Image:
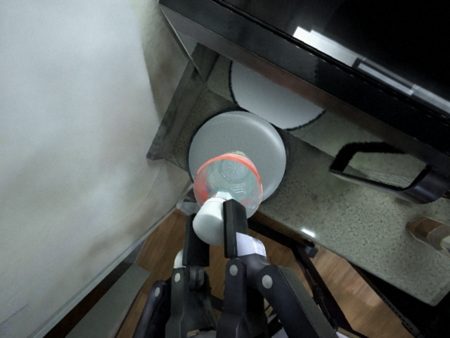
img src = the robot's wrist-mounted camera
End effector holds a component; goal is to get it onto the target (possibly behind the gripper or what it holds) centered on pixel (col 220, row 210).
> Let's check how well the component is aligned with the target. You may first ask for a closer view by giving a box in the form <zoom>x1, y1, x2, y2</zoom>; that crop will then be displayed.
<zoom>170, 170, 270, 270</zoom>
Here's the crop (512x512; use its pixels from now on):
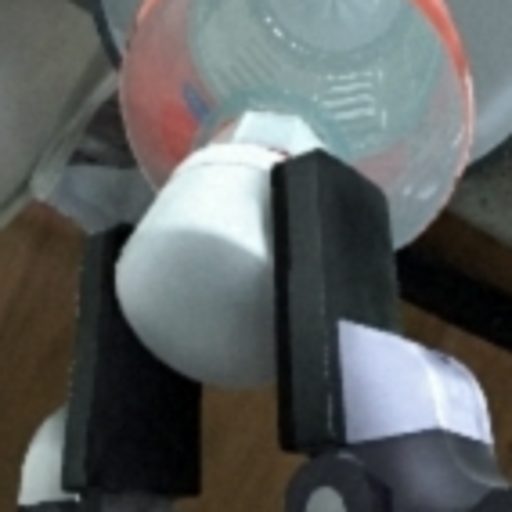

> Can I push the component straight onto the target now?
No. Tilt the component's tail end 7° right and 18° toward the camera, pivoting on its leading end. Then push it straight on.
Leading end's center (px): (253,225)
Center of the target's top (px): (257,206)
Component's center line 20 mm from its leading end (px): (206,310)
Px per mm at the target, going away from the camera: 5.5
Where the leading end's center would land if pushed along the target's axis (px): (259,205)
